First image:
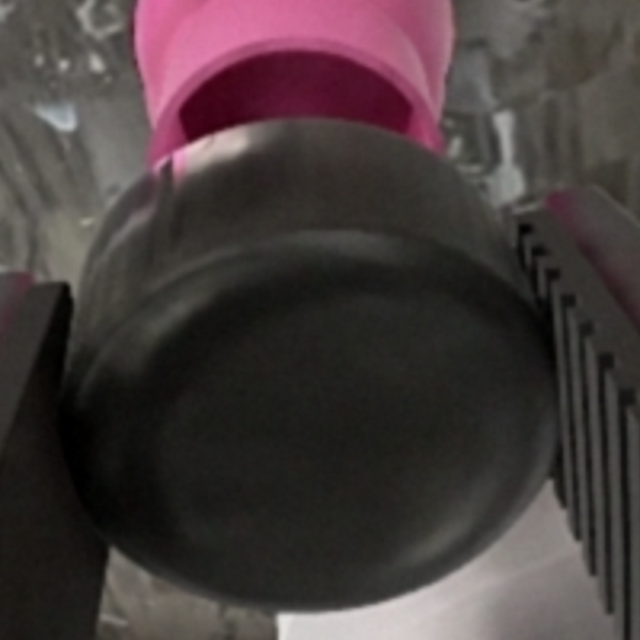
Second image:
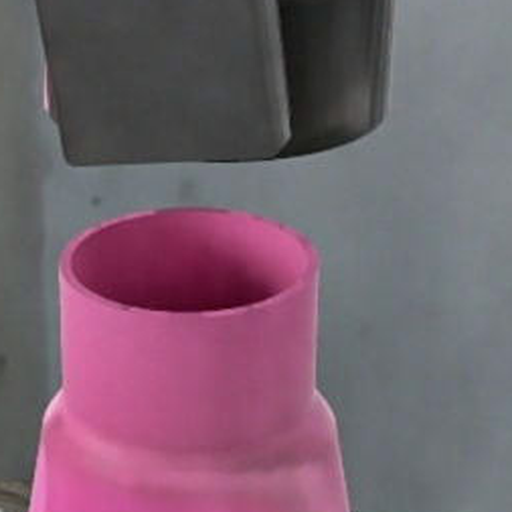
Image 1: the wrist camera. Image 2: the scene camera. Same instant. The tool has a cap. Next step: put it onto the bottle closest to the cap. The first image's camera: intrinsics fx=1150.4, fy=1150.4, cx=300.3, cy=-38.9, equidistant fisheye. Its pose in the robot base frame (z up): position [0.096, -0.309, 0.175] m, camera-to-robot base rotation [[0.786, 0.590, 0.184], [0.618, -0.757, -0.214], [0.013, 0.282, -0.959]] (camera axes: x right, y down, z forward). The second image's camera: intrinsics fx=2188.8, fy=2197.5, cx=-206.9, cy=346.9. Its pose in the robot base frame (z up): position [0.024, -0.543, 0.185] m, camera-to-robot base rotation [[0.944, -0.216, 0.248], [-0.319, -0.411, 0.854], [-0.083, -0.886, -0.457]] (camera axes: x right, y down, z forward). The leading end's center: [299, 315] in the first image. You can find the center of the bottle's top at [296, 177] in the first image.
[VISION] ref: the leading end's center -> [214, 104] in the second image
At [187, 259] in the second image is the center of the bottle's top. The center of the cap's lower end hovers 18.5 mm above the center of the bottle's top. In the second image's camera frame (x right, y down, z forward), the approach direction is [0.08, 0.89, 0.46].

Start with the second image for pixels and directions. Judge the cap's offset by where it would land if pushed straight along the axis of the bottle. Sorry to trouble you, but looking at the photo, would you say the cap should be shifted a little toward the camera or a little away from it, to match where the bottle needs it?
away
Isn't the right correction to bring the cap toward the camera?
No
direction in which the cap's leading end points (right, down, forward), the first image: [-0.07, -0.28, 0.96]
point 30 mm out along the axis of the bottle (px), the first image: [300, 370]
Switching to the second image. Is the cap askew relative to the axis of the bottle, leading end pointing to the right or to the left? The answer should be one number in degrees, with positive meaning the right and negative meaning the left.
-1
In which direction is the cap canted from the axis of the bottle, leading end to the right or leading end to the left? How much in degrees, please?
left, 1°
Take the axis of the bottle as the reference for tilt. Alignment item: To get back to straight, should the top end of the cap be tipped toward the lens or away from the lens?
The top end should be tipped 3° toward the lens.
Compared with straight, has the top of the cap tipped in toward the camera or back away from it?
It has tipped 3 degrees back away from the camera.
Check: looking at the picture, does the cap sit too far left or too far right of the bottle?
Too far right
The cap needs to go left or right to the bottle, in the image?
Left
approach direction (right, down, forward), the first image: [-0.01, -0.28, 0.96]
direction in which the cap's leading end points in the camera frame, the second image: [0.05, 0.91, 0.42]
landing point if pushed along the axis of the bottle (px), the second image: [214, 264]
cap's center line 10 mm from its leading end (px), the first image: [308, 391]
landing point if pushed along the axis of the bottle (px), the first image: [297, 206]
